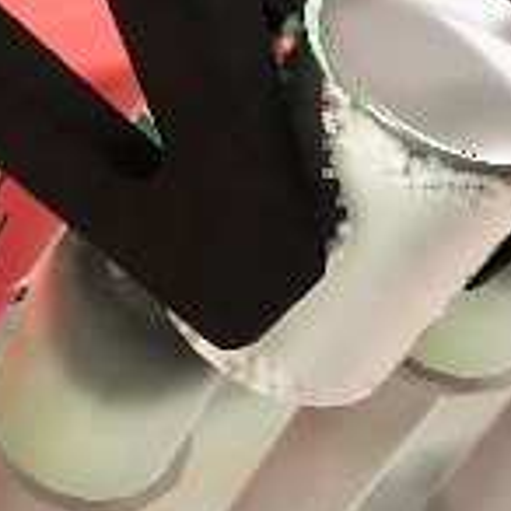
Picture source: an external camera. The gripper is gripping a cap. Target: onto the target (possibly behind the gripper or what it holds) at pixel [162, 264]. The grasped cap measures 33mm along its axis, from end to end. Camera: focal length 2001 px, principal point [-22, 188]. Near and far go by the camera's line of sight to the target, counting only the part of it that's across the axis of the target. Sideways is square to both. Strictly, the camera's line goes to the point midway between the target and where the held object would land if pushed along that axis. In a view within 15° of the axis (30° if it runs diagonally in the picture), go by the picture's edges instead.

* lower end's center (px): [276, 292]
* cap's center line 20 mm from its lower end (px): [379, 151]
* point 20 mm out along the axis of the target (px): [234, 127]
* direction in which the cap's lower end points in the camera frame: [-0.34, 0.64, 0.69]
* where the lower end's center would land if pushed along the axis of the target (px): [261, 317]
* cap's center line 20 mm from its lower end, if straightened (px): [360, 154]
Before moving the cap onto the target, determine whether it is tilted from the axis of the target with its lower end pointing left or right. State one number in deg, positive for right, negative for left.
-4
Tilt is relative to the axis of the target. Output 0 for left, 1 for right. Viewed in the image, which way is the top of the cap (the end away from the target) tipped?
1
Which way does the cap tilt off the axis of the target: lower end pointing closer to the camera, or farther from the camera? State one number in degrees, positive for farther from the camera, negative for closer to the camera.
-5
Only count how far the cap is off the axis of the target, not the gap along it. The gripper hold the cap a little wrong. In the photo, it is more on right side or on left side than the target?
Right side
